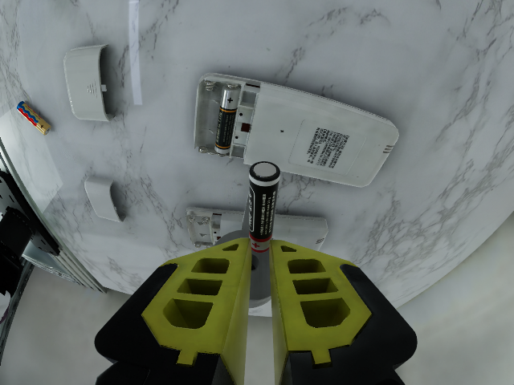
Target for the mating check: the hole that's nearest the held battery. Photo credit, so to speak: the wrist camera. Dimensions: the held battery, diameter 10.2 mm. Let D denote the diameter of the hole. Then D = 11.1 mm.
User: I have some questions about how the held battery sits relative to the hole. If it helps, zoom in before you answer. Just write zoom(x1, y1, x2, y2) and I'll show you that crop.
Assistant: zoom(190, 170, 340, 320)
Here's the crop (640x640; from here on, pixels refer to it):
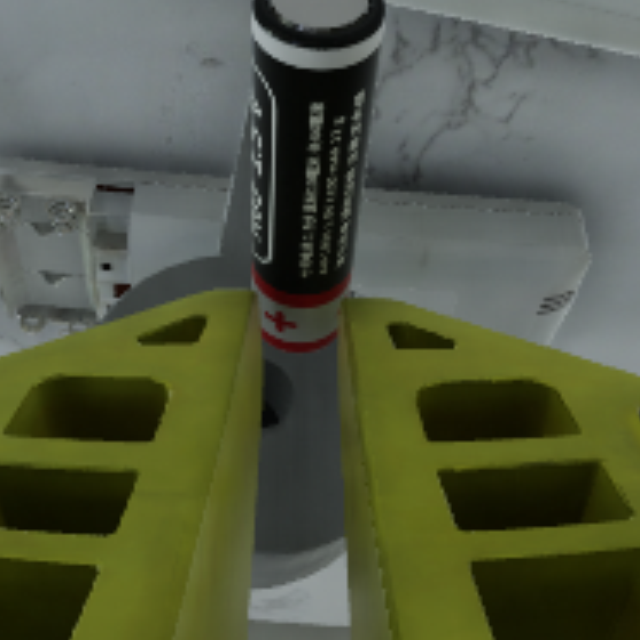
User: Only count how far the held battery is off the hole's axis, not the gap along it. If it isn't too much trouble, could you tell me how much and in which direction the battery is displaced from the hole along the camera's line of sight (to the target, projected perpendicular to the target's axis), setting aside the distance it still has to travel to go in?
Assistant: 6 mm toward the camera
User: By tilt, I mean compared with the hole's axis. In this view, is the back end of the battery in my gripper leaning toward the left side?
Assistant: Yes
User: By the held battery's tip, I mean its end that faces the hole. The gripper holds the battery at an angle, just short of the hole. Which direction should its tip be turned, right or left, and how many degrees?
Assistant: Left, 9.7 degrees
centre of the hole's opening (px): [254, 391]
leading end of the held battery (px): [297, 321]
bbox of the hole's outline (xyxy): [213, 356, 294, 428]
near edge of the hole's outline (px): [240, 425]
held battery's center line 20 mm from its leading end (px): [305, 205]
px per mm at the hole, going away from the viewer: 6.3
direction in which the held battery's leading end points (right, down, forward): [-0.03, 0.72, 0.70]
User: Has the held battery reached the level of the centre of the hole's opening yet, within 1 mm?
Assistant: no
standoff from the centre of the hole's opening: 28 mm
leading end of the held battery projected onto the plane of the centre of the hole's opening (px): [252, 431]
